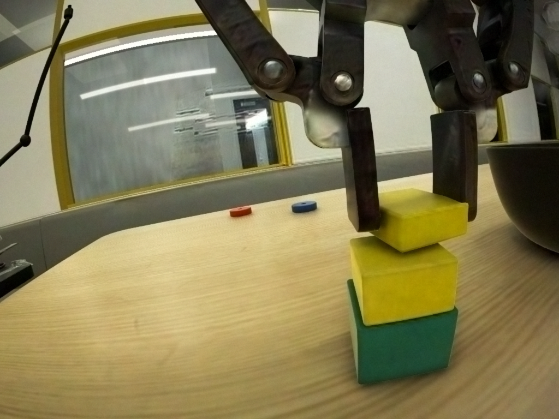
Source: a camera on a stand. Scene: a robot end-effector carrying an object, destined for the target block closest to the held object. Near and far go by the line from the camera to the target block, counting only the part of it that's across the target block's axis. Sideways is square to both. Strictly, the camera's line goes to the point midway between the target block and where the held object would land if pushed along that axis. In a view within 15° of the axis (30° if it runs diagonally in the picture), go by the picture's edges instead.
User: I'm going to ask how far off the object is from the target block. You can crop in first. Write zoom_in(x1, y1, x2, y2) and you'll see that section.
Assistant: zoom_in(310, 150, 520, 360)
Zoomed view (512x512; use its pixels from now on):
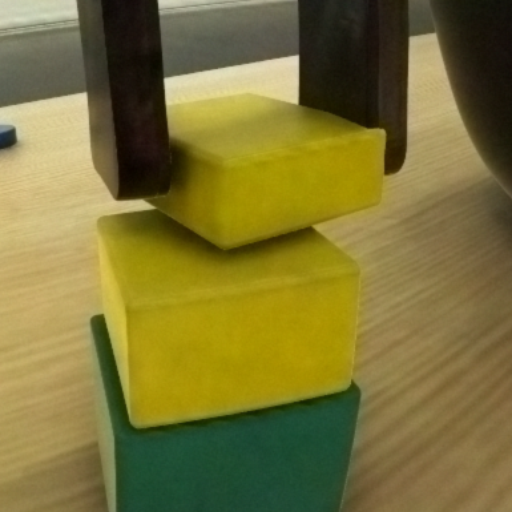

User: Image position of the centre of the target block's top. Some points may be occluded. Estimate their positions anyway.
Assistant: (213, 236)

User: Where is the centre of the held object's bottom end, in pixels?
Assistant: (240, 194)

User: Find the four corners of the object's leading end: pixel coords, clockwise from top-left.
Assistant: (107, 182), (250, 154), (384, 206), (222, 254)

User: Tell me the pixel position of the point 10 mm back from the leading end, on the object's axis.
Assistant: (240, 126)

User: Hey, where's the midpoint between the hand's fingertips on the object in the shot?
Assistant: (244, 174)

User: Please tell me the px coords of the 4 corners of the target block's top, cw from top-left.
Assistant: (94, 214), (269, 189), (366, 262), (125, 303)

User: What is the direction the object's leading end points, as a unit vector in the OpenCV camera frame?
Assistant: [0.12, 0.97, 0.23]

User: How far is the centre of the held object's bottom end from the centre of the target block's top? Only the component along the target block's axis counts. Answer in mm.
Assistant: 2 mm

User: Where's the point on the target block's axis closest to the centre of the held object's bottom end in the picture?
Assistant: (212, 222)

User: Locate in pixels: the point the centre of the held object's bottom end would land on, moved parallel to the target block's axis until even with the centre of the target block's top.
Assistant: (240, 207)

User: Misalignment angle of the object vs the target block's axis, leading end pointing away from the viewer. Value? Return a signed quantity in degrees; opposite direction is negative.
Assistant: 3

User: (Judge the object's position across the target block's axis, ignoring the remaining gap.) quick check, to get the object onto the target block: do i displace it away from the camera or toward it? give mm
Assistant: toward the camera, 12 mm

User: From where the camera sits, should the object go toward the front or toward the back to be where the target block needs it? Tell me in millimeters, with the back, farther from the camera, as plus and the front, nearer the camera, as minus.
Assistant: -12 mm

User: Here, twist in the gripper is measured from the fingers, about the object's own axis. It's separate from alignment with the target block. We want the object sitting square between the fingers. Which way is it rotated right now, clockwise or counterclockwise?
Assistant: Right now it's rotated counterclockwise, by 15°.

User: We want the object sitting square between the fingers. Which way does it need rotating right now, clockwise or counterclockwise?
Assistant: It needs rotating clockwise, by 15°.

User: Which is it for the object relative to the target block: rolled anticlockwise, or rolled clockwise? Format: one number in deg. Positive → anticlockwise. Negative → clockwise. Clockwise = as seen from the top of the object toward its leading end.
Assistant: 17

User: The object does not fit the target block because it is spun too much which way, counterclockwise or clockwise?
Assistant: counterclockwise

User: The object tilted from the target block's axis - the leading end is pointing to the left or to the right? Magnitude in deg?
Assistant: left, 3°

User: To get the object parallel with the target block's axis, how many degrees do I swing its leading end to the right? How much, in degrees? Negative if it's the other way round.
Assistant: 3
